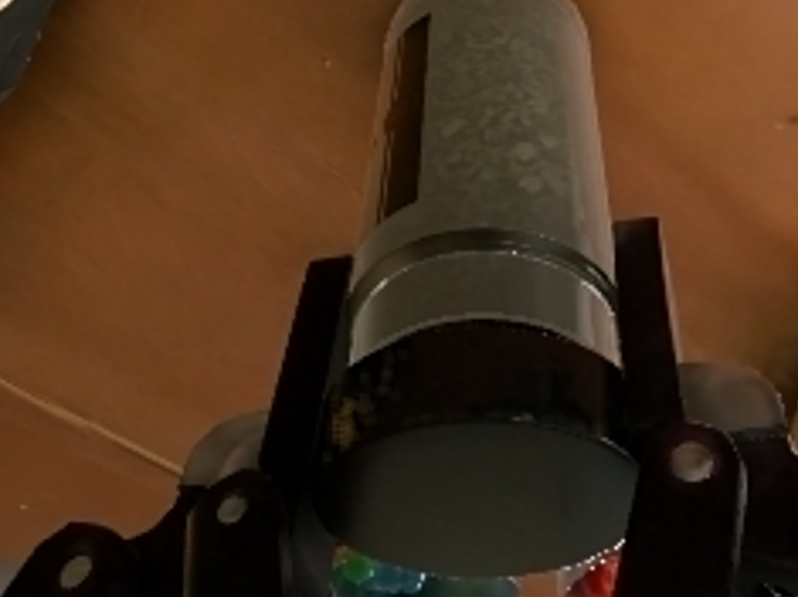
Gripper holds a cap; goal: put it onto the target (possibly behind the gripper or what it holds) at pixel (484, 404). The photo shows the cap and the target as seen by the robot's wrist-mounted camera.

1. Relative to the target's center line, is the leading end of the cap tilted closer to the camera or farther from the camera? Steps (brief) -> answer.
Leading end at (483, 419)
10 mm back along its center line: (483, 490)
If it were straight, that would be at (482, 487)
The difference has a component of 3.3 px farther from the camera
At about 4.25 px/mm, that's 3.3 / 4.25 = 0.8 mm
Its rear end leans asin(0.8 / 10) = 5° that way, so its leading end points closer to the camera
Answer: closer
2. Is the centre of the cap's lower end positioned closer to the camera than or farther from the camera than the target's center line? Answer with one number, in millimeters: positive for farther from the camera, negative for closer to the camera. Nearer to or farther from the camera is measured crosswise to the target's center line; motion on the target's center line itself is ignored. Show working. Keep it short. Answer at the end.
Leading end at (483, 419), target at (484, 404)
Gap along the axis ≈ 4.4 mm
Pushed straight on, it lands at (484, 392)
Its miss has a component of 12.0 px closer to the camera
Scale that way ≈ 4.24 px/mm
Offset = 12.0 / 4.24 = 2.8 mm
Answer: -2.8
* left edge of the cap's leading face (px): (323, 419)
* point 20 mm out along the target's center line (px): (482, 541)
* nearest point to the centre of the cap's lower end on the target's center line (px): (484, 431)
